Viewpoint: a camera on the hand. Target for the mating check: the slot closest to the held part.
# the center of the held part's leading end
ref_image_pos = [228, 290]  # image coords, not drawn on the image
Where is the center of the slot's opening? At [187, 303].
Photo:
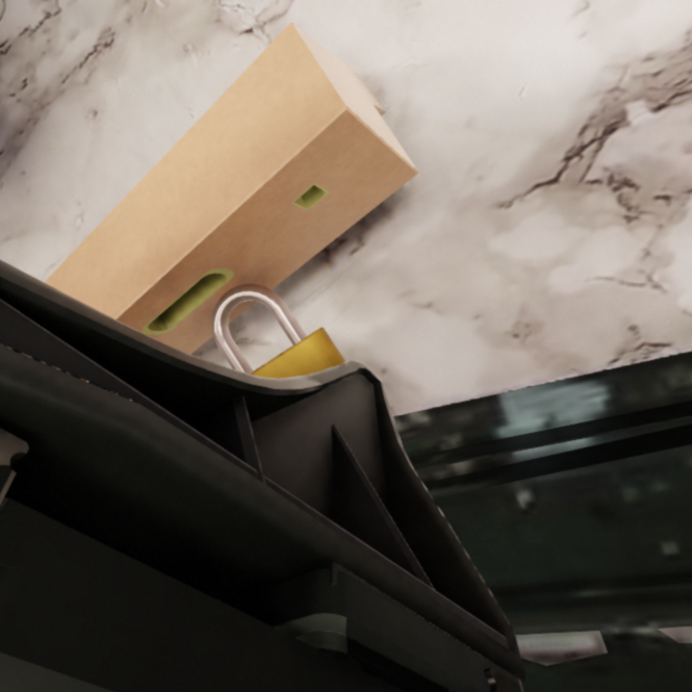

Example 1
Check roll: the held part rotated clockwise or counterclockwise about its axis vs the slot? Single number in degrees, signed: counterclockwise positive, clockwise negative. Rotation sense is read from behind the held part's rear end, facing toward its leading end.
-7.4
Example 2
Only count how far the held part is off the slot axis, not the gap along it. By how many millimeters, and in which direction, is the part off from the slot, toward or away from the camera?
2.4 mm away from the camera
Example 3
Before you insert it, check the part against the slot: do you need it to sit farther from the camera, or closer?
Closer
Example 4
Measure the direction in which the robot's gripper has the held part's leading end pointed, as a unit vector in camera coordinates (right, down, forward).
[-0.55, -0.83, 0.01]
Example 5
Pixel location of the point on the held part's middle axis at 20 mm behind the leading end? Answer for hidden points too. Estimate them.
[265, 346]
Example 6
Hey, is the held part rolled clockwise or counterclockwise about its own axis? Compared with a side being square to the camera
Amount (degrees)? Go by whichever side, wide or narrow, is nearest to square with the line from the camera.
21.7° counterclockwise
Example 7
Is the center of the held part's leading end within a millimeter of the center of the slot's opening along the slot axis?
yes
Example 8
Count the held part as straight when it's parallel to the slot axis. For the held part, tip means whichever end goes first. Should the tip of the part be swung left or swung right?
It should be swung right.
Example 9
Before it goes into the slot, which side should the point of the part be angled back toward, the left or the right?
It should be angled back toward the right.
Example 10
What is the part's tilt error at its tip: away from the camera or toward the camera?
The tip is off by 18.8° toward the camera.
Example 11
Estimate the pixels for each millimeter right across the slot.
3.5
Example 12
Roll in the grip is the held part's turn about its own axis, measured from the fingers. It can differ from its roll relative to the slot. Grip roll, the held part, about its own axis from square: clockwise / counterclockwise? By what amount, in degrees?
8.9° clockwise
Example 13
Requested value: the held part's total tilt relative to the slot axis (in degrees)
20.9
